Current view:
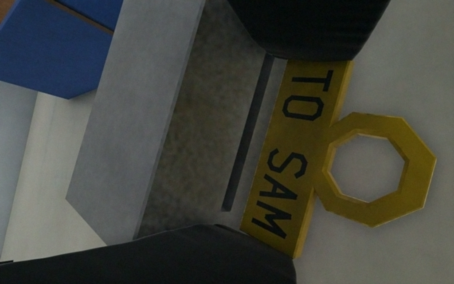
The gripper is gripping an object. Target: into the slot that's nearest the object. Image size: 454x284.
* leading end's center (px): (266, 143)
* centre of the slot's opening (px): (248, 130)
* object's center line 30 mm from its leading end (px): (387, 173)

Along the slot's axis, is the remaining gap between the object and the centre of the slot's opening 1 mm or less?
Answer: no
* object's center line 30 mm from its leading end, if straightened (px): (387, 173)
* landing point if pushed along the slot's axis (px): (246, 138)

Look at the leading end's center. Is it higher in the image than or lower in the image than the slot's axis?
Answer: lower

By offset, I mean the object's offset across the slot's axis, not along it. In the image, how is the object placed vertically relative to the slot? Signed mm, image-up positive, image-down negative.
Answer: -3 mm

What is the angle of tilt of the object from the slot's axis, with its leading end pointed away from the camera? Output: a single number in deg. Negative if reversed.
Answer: 0
